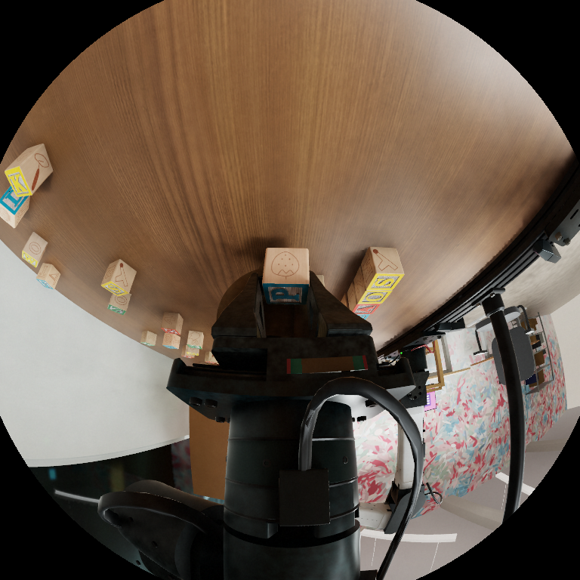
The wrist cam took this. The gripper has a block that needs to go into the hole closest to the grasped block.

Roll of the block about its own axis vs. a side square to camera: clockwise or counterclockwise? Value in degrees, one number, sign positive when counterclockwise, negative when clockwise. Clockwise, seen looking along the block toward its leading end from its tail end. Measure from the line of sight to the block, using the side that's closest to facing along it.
-3
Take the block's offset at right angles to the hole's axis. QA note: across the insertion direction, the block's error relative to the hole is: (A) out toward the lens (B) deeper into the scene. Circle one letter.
B
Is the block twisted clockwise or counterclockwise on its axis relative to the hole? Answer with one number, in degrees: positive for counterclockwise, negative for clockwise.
0
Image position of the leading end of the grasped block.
(287, 287)
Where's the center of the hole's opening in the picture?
(272, 314)
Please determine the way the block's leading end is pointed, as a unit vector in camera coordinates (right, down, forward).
[0.01, 0.50, 0.87]
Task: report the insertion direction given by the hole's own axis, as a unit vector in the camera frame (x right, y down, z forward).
[0.01, 0.48, 0.88]
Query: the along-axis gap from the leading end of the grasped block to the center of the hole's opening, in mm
7.5
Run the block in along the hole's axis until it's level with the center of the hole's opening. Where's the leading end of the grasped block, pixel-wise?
(287, 292)
